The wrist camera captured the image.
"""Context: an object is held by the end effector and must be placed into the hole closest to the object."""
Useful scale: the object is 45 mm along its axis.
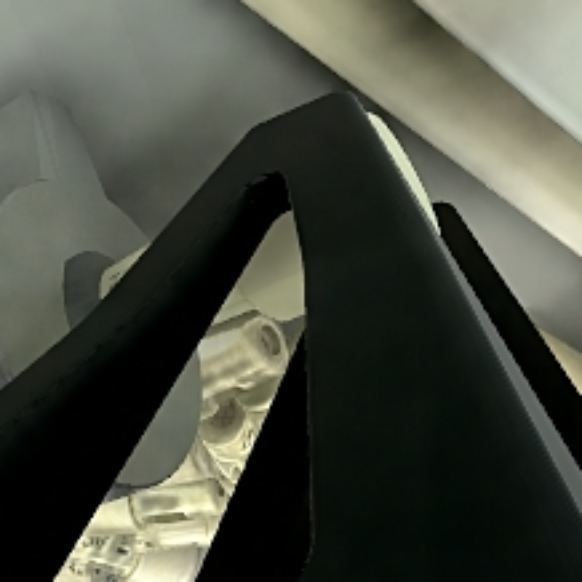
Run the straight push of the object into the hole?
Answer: No. Swing the object's tail end 3° away from the camera, pivoting on its leading end. Then slide it straight in.

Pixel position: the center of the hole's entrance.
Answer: (112, 319)

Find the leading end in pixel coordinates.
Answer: (126, 313)

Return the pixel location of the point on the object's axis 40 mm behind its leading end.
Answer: (371, 195)

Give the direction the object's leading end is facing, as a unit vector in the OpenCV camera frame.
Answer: [-0.80, 0.44, 0.41]

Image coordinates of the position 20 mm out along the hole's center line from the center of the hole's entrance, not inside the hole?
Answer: (224, 265)

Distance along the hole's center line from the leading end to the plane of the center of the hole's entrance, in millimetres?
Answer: 2.4 mm

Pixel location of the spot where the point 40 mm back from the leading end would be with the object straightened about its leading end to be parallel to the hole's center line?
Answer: (375, 194)

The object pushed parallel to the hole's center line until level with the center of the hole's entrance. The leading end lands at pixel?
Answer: (114, 319)

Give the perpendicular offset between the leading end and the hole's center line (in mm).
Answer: 0.5 mm
